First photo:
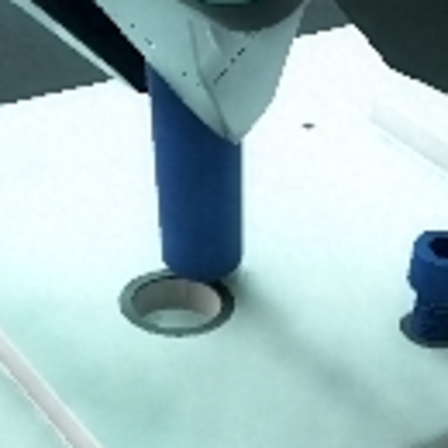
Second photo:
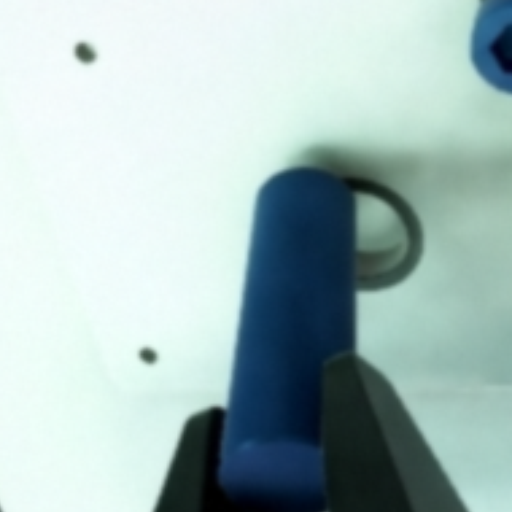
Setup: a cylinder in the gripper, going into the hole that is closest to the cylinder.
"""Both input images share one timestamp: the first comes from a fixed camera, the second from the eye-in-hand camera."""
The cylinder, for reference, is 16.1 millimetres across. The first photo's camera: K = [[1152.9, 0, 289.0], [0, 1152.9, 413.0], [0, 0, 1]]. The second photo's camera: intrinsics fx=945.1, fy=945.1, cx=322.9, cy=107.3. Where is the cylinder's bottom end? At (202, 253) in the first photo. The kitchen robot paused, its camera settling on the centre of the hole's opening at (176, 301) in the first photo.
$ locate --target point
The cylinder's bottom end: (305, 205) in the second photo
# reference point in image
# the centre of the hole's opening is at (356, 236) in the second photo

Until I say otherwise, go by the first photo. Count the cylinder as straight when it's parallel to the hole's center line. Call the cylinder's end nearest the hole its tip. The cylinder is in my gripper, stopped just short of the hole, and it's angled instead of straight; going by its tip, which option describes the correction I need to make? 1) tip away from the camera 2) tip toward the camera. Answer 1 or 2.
2

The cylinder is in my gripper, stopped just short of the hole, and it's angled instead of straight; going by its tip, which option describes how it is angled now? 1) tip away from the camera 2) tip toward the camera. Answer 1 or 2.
1

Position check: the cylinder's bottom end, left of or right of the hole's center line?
Right

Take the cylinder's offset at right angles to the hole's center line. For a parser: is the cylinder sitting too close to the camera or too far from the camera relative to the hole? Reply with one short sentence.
It is too far from the camera.

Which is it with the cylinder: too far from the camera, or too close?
Too far from the camera, 10 mm.

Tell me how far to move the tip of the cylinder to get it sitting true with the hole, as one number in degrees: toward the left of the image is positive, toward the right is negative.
3.3°

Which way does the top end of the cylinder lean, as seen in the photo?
Left
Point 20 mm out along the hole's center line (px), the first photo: (179, 211)
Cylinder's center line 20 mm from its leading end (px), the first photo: (199, 176)
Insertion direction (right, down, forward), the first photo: [-0.08, 0.75, 0.66]
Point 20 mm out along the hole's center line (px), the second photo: (331, 312)
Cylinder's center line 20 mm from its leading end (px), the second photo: (299, 297)
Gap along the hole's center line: 5 mm
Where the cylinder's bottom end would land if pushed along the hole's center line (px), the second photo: (312, 190)
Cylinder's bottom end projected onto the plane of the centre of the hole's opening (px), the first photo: (201, 273)
